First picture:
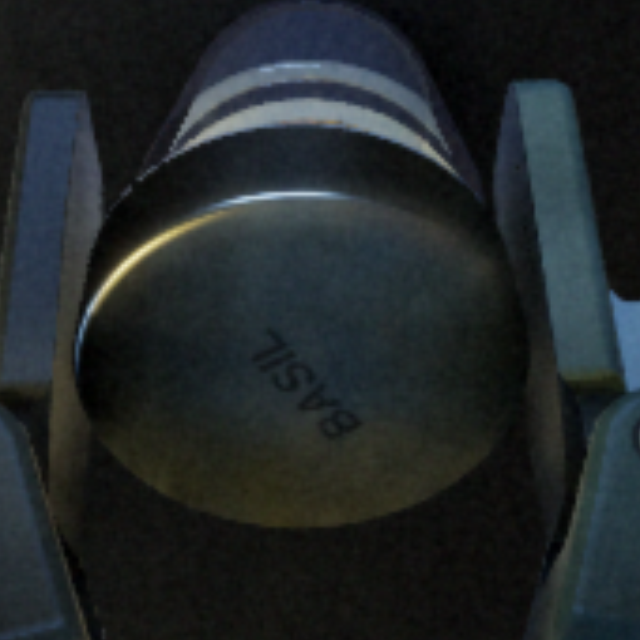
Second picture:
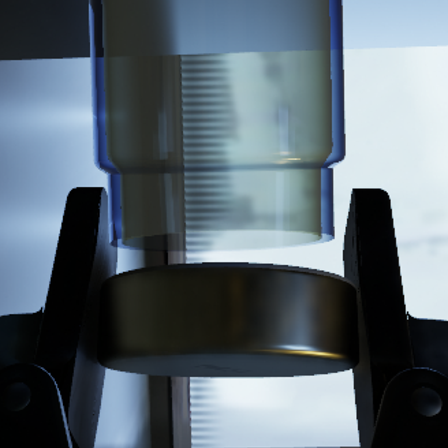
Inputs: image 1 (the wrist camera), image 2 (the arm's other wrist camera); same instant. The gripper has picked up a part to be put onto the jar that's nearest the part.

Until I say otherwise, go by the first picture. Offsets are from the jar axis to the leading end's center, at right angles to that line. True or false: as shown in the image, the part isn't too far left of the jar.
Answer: False

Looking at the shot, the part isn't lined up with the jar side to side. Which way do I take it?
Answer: Right

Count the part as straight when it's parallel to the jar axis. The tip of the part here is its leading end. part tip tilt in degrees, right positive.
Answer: -2

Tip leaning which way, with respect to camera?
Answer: Toward the camera.

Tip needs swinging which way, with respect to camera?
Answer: Away from the camera.
